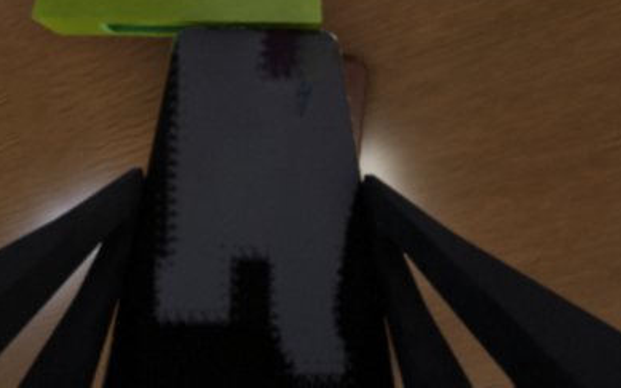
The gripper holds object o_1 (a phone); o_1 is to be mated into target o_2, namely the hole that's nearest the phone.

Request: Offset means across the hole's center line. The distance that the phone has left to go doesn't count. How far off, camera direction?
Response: 8 mm too close to the camera.
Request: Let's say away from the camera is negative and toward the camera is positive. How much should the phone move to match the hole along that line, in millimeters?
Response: -8 mm
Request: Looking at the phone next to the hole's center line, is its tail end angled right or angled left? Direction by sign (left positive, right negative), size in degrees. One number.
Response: 1
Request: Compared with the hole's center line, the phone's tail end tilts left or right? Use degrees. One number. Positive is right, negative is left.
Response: -1
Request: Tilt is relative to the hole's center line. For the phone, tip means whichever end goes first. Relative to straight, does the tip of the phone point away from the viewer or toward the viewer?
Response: away
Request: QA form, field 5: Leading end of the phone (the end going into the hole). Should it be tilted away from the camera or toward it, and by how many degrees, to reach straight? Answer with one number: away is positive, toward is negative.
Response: -16°
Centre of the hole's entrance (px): (184, 29)
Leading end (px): (256, 32)
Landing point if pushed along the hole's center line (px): (256, 28)
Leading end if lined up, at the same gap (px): (184, 32)
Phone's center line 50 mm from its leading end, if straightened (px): (252, 142)
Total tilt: 16°
